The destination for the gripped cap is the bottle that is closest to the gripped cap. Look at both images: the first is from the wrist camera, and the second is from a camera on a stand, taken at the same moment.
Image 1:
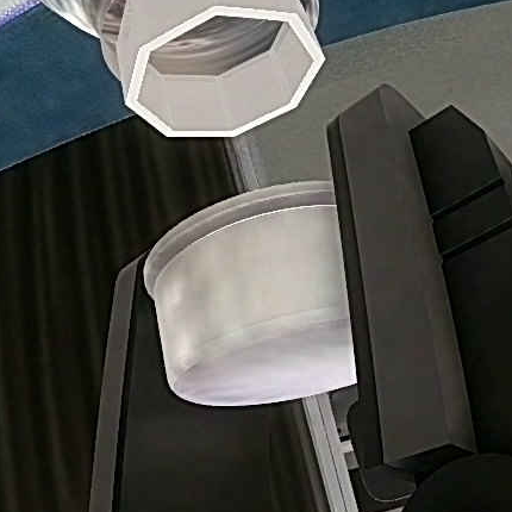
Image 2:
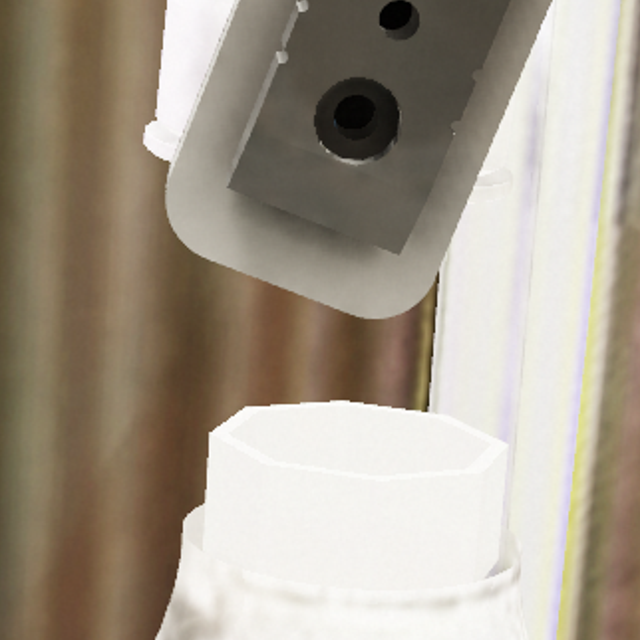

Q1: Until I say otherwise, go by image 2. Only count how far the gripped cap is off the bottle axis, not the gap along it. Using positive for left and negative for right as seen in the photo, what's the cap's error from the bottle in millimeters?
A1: +4.5 mm

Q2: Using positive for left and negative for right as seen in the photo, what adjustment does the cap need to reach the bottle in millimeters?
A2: -4.5 mm

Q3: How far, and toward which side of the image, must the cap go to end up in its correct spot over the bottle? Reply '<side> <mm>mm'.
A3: right 4.5mm

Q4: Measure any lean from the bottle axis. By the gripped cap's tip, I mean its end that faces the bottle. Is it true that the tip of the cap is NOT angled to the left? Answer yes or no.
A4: no

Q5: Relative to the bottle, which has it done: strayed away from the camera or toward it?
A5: away

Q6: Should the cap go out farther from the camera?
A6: No
